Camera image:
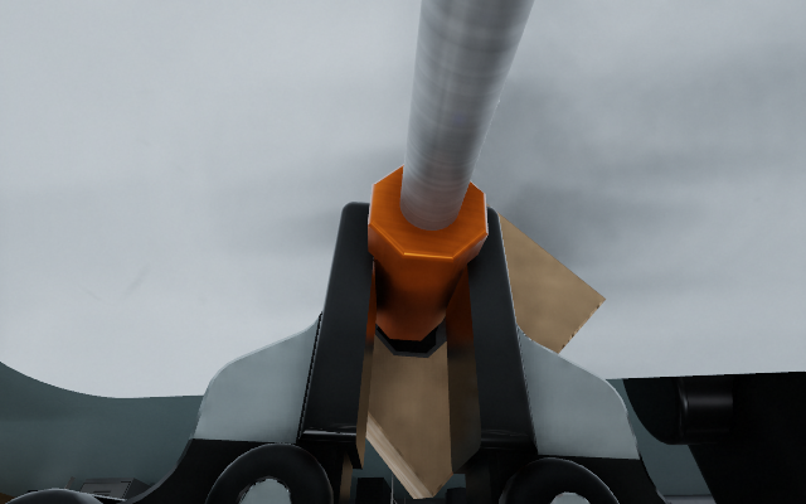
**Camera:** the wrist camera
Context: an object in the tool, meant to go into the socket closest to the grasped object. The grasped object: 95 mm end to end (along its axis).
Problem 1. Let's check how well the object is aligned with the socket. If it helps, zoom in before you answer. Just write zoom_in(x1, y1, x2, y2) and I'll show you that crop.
zoom_in(170, 30, 600, 460)
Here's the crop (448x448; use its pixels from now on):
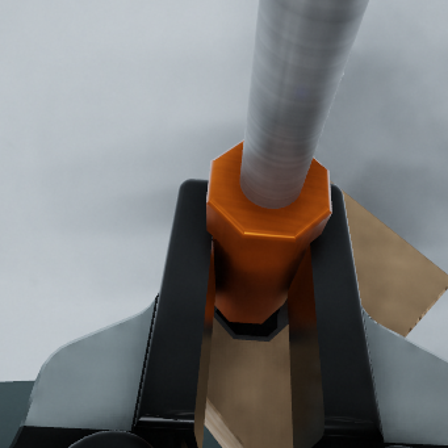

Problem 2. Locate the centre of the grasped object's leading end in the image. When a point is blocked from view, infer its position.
[246, 287]

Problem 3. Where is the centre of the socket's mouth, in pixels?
[252, 300]

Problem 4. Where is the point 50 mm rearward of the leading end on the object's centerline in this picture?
[283, 127]

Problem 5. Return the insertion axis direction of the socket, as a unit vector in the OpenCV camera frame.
[-0.09, 0.55, 0.83]

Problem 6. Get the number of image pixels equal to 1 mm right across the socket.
4.2

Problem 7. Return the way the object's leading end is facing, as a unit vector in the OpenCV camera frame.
[-0.07, 0.46, 0.88]

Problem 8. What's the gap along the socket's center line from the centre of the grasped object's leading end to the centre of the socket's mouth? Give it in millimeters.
9.9 mm

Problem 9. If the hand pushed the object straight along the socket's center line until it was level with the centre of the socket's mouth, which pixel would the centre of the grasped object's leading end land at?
[242, 305]

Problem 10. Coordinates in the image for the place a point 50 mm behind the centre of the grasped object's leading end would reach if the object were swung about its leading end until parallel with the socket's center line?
[289, 95]

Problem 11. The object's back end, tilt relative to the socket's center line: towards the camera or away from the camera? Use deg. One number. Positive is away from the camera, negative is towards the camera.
-6.0

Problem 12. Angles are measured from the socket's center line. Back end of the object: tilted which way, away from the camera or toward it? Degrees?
Toward the camera, 6.0°

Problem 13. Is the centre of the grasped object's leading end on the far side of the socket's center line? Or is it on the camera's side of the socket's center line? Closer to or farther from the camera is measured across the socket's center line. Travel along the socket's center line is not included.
Camera's side

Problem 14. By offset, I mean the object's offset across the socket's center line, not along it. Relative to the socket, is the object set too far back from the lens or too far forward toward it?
Too far forward toward the lens, 1.9 mm.

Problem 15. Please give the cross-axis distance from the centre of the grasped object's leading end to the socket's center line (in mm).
2.8 mm
